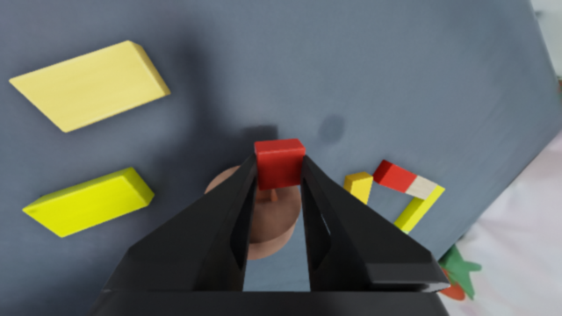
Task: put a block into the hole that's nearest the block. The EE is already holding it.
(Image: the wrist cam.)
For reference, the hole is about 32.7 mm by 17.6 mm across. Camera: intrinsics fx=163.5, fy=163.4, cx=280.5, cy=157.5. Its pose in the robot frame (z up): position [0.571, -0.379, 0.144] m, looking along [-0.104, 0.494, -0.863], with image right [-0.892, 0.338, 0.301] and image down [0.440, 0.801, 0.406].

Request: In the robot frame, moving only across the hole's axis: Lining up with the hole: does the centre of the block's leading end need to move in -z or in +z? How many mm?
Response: -z, 2.7 mm
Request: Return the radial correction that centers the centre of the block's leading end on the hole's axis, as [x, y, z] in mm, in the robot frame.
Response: [14.6, -7.4, -2.7]
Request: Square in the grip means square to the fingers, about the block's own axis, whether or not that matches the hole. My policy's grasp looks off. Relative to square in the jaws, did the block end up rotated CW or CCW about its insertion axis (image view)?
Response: CCW
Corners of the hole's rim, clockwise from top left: (231, 188), (272, 183), (278, 200), (232, 207)
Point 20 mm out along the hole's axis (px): (255, 175)
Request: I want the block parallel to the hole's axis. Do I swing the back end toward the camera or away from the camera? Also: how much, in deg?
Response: Toward, 6°
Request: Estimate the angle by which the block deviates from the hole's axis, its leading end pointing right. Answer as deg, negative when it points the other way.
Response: 6
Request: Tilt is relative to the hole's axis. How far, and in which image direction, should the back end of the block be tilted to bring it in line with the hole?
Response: 6° to the right
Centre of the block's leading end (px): (278, 181)
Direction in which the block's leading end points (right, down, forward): [-0.03, 0.85, 0.53]
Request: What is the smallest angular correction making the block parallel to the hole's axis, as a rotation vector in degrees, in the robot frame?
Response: [-7, 2, -4]
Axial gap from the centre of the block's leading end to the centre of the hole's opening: 14.1 mm
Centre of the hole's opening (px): (254, 194)
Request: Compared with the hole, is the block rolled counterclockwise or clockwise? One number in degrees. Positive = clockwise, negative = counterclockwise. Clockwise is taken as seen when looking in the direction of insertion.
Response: 2
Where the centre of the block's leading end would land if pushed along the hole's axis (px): (276, 194)
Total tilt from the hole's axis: 8°
